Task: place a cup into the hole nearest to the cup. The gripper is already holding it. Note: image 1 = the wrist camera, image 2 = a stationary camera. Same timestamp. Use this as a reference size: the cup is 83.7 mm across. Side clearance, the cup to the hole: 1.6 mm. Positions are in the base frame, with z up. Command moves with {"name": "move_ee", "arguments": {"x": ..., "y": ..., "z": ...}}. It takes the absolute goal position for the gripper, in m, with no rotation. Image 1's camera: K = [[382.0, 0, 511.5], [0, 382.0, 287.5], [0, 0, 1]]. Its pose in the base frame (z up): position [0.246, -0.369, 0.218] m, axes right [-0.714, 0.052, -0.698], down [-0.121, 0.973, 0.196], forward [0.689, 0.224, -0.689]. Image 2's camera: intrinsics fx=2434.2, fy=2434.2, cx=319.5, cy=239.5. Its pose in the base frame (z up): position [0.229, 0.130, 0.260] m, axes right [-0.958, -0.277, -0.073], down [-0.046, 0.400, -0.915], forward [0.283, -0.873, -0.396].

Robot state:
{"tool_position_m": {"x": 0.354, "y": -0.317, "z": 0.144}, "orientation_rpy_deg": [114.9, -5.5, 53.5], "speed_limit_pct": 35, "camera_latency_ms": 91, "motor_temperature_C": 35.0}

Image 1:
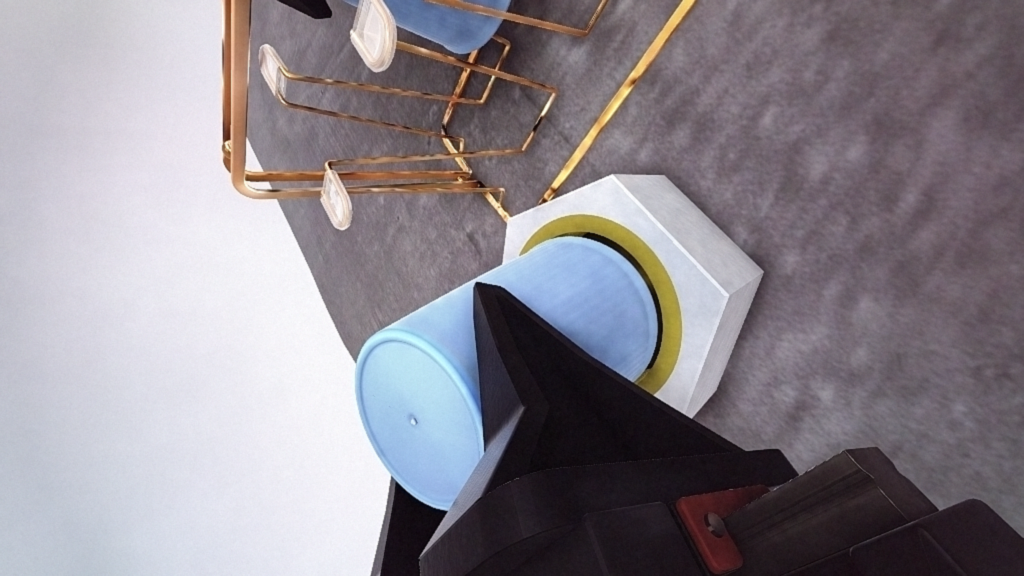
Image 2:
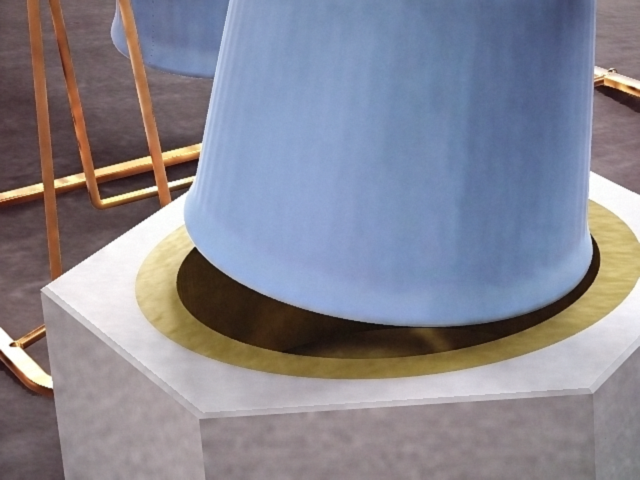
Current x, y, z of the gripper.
{"x": 0.354, "y": -0.317, "z": 0.144}
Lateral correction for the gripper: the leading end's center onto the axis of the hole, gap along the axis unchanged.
{"name": "move_ee", "arguments": {"x": 0.355, "y": -0.317, "z": 0.144}}
